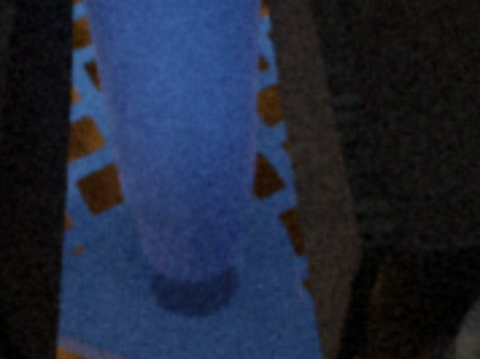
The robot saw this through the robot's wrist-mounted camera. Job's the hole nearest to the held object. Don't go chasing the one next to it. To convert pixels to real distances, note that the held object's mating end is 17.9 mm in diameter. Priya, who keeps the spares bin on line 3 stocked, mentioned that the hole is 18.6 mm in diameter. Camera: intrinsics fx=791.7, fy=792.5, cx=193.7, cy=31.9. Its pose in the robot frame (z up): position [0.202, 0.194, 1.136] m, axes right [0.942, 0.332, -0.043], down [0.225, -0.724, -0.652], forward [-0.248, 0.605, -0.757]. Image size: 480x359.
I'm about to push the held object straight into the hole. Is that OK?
Yes. It's lined up and straight, so slide it straight in.

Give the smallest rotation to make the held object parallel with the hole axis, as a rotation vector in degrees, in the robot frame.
[1, 0, 0]

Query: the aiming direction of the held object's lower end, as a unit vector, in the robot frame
[0.00, -0.02, -1.00]

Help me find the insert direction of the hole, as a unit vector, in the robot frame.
[0.00, 0.00, -1.00]
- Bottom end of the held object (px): (192, 237)
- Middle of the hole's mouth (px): (193, 267)
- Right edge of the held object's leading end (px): (242, 231)
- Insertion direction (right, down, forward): [0.04, 0.65, 0.76]
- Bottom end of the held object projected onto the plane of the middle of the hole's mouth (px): (195, 266)
